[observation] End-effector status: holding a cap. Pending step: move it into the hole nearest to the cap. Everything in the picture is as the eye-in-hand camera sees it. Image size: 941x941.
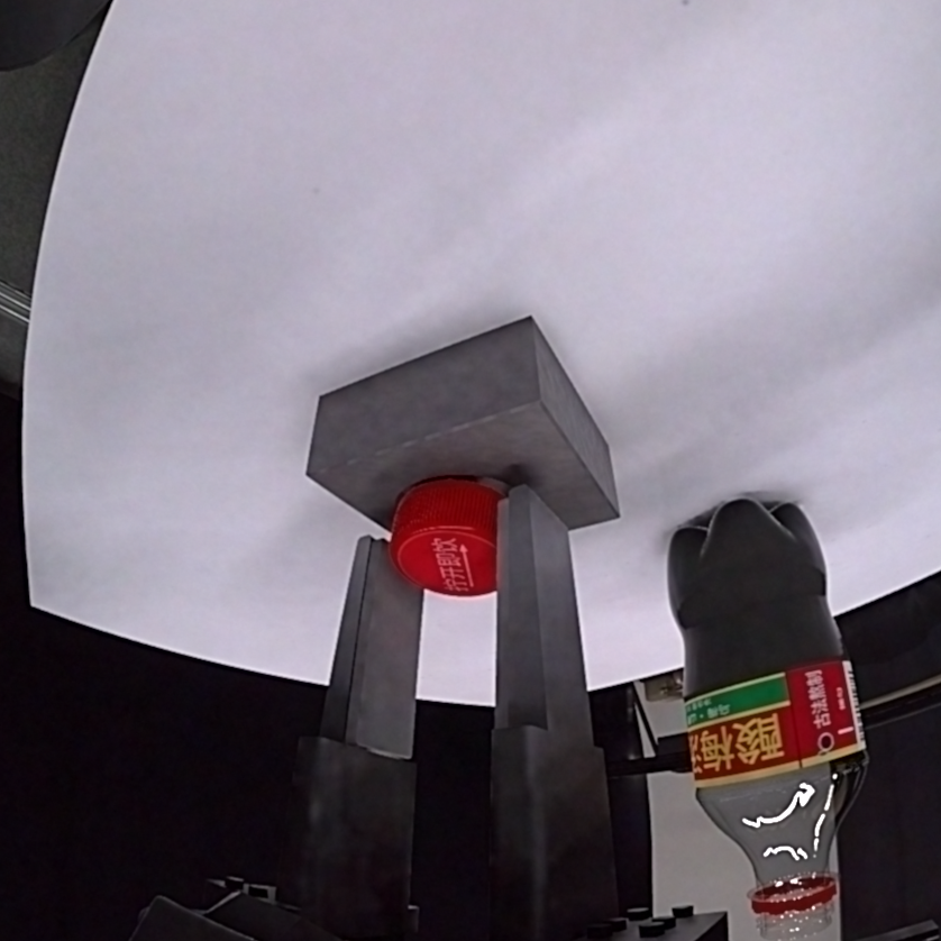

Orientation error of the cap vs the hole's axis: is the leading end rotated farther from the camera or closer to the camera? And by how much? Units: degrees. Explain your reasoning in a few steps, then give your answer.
If it were straight, the cap would be seen about 64° from end-on
It's seen about 51° from end-on
Its tail end leans 64 - 51 = 13° closer to the camera, so its leading end points farther from the camera
=> farther, 13 degrees
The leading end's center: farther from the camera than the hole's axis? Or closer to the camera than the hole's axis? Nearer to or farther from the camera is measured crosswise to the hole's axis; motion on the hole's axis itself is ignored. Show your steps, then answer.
Leading end at (460, 522), hole at (459, 507)
Gap along the axis ≈ 5.4 mm
Pushed straight in, it lands at (460, 501)
Its miss has a component of 6.4 px closer to the camera
Scale that way ≈ 1.93 px/mm
Offset = 6.4 / 1.93 = 3.3 mm
=> closer
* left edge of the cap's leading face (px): (397, 515)
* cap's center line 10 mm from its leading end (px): (454, 556)
